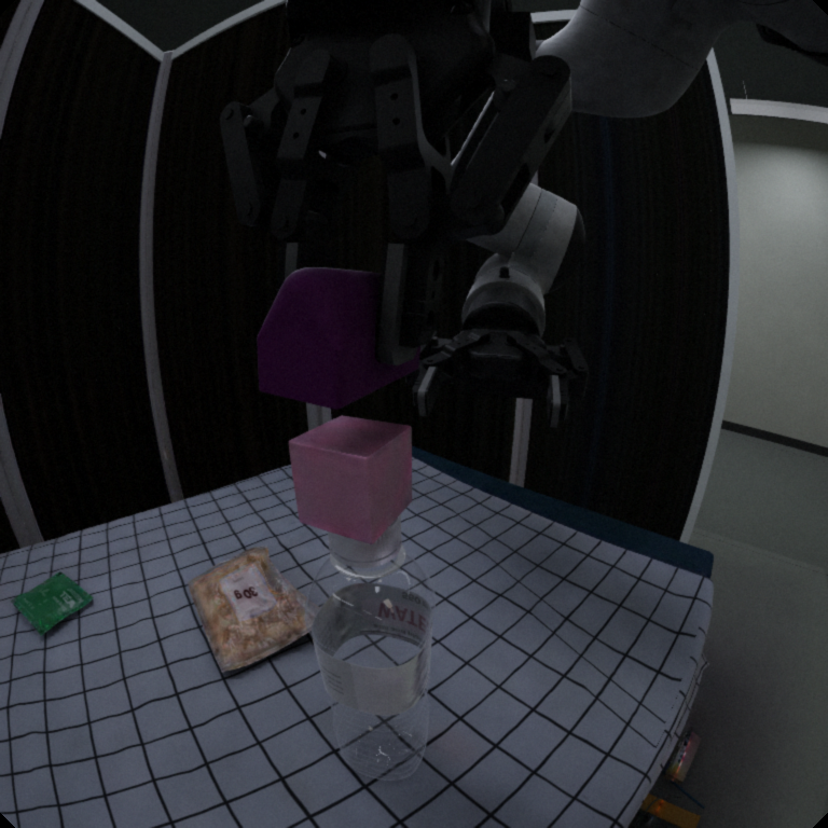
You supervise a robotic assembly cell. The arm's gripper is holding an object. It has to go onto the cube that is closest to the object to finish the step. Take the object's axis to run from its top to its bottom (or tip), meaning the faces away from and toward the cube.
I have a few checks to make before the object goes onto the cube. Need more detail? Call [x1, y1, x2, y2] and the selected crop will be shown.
[150, 190, 490, 530]
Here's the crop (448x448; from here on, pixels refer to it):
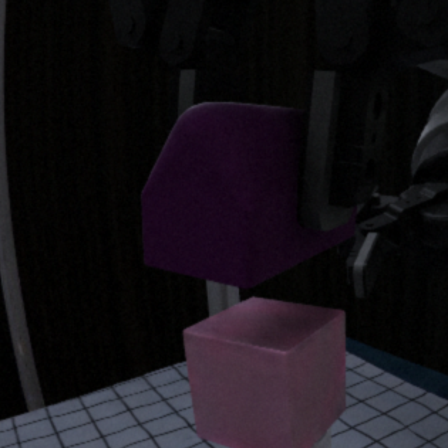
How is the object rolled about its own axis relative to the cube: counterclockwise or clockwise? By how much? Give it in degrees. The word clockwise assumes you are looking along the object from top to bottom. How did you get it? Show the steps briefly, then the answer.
Across its bottom, its midline runs from (215, 238) to (312, 257)
Matched to the cube, that would run from (215, 238) to (311, 258)
So it's rolled about 2° counterclockwise
Answer: Counterclockwise, 2°
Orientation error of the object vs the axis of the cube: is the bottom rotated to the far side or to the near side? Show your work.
If it were straight, the object would be seen about 78° from end-on
It's seen about 75° from end-on
Its top leans 78 - 75 = 3° to the near side, so its bottom points to the far side
Answer: Far side
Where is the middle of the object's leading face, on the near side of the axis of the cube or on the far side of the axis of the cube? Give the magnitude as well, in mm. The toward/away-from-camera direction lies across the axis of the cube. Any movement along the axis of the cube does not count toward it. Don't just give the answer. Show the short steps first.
Bottom at (261, 247), cube at (266, 319)
Gap along the axis ≈ 20.6 mm
Pushed straight on, it lands at (264, 319)
Its miss has a component of 0.2 px to the far side
Scale that way ≈ 1.18 px/mm
Offset = 0.2 / 1.18 = 0.2 mm
Answer: Far side, 0.2 mm
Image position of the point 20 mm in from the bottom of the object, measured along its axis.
(264, 174)
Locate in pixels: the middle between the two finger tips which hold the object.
(264, 189)
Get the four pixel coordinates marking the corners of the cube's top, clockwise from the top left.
(180, 330), (251, 295), (347, 308), (287, 351)
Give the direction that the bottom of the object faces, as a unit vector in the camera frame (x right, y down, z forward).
[-0.09, 0.94, 0.34]
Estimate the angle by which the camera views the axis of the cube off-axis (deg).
70°
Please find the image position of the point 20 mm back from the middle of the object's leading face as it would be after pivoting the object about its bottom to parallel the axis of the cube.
(259, 173)
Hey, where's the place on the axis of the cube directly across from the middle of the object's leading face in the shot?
(263, 247)
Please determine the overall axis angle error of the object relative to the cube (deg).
6°
